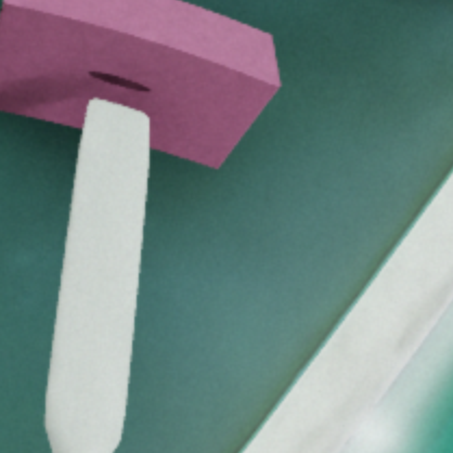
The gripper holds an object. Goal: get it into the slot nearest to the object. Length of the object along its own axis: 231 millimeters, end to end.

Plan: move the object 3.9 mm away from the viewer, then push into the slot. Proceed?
Yes. It's already straight, so go ahead.
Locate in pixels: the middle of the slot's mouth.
(119, 81)
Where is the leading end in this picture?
(119, 105)
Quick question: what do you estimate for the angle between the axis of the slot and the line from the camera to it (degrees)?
39 deg
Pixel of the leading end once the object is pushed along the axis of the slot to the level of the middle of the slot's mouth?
(121, 71)
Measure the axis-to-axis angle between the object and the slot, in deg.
2 deg
